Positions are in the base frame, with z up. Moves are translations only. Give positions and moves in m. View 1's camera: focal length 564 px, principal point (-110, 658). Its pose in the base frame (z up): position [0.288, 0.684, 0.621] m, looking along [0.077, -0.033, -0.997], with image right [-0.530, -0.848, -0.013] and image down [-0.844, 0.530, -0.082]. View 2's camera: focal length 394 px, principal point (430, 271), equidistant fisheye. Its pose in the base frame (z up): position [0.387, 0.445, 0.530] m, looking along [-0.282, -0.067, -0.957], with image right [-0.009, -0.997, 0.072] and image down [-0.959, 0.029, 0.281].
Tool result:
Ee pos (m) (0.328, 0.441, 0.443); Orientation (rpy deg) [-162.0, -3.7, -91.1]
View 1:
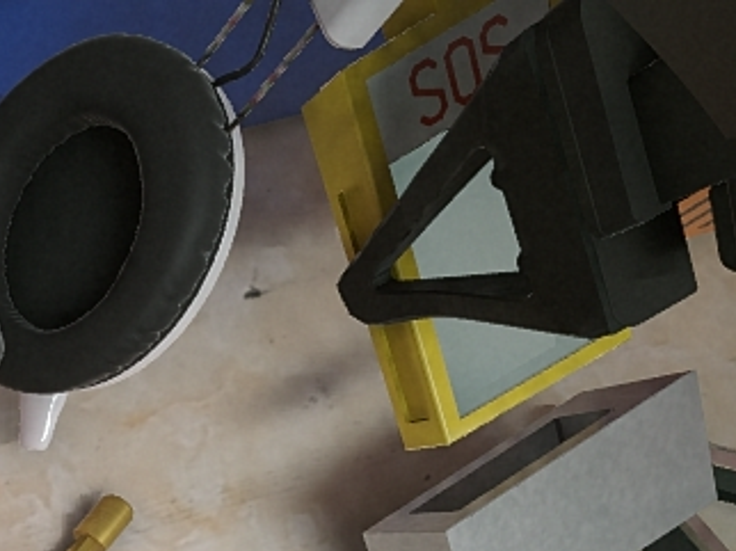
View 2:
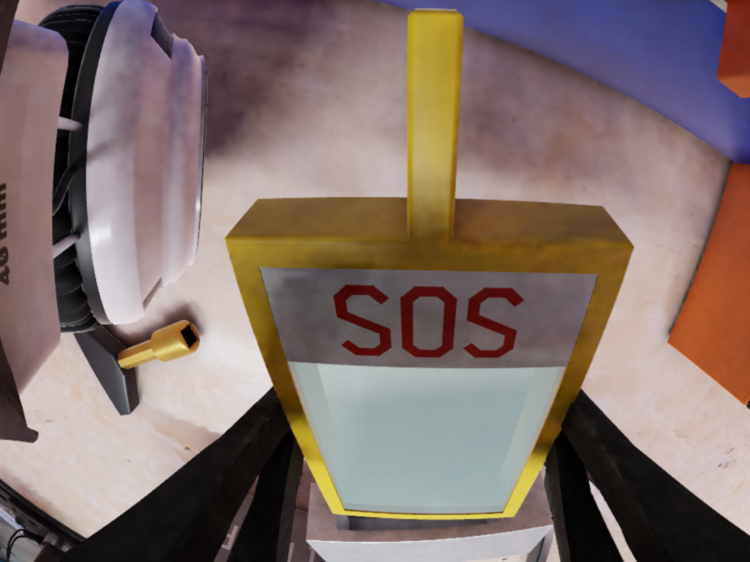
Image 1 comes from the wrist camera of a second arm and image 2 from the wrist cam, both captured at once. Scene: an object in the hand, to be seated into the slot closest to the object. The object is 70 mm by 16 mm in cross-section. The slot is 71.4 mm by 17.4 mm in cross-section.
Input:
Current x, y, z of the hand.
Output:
(0.328, 0.441, 0.443)

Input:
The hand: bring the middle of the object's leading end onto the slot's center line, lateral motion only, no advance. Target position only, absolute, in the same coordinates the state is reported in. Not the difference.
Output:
(0.329, 0.444, 0.439)
